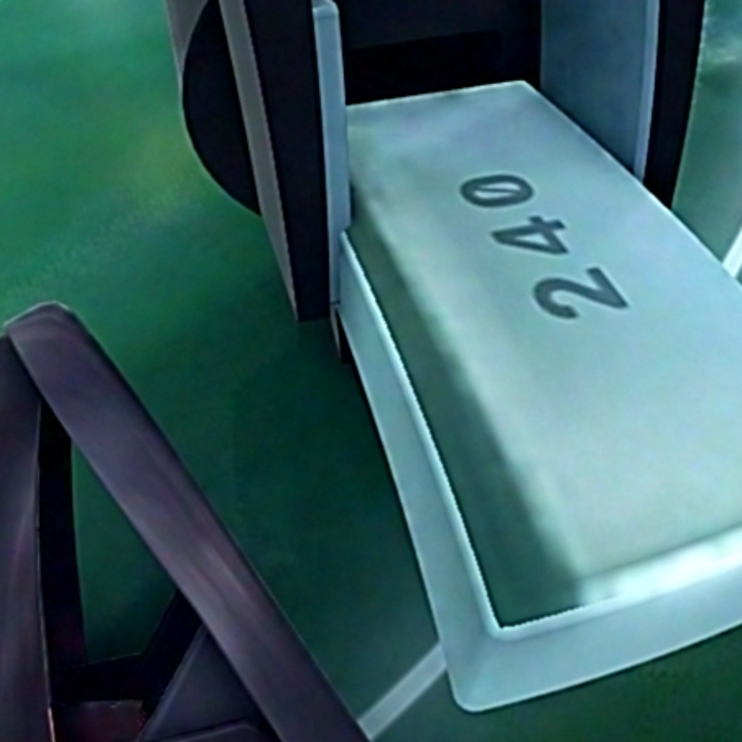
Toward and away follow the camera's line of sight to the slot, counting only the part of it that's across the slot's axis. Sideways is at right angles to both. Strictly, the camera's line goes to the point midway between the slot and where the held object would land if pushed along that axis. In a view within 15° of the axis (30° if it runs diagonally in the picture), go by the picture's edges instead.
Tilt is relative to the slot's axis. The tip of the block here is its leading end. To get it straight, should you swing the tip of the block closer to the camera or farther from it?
closer
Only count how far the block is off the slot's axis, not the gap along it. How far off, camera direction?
2.7 mm too far from the camera.
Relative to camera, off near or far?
Far
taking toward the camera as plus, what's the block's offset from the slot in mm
-2.7 mm
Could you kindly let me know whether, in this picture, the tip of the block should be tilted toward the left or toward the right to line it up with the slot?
The tip should be tilted toward the right.
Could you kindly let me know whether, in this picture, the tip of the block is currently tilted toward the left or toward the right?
The tip is tilted toward the left.
